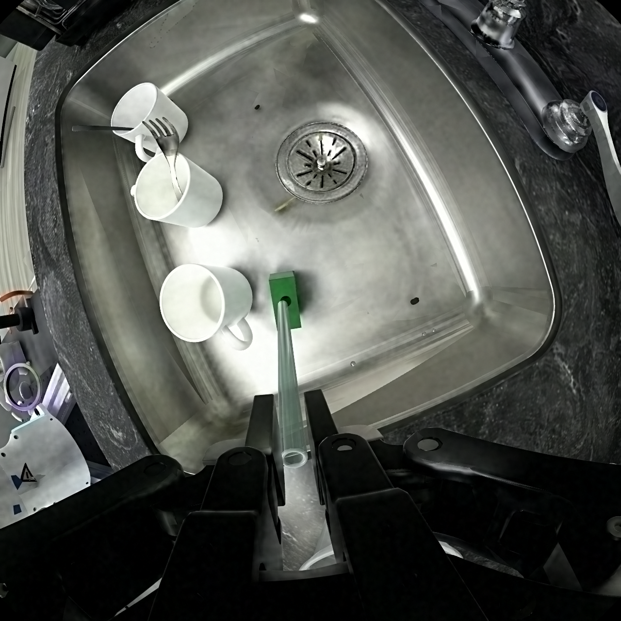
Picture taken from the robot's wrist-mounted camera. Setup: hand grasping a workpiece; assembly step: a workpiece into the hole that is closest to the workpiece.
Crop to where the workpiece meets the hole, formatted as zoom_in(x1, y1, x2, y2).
zoom_in(240, 250, 340, 350)
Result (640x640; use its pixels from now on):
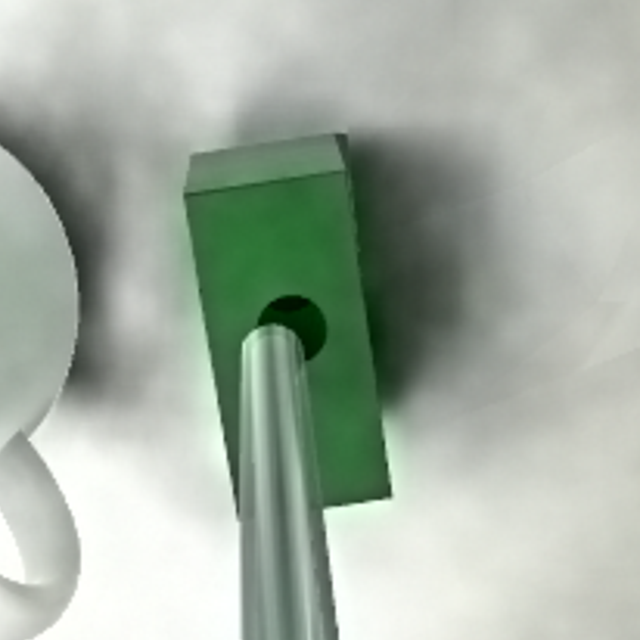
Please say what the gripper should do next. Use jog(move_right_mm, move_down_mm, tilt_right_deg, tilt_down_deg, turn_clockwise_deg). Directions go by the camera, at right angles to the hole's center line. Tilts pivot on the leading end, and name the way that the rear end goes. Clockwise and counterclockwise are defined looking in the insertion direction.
jog(3.2, -3.0, 0, 0, 0)
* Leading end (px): [272, 355]
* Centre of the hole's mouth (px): [291, 330]
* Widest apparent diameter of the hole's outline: 71 px
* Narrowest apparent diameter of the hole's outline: 69 px
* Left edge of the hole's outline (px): [256, 331]
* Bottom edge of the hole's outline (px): [292, 364]
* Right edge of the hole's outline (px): [327, 329]
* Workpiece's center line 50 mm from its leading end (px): [278, 453]
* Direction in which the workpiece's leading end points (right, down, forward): [-0.11, -0.27, 0.96]
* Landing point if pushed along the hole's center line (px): [272, 349]
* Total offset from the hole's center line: 4.4 mm
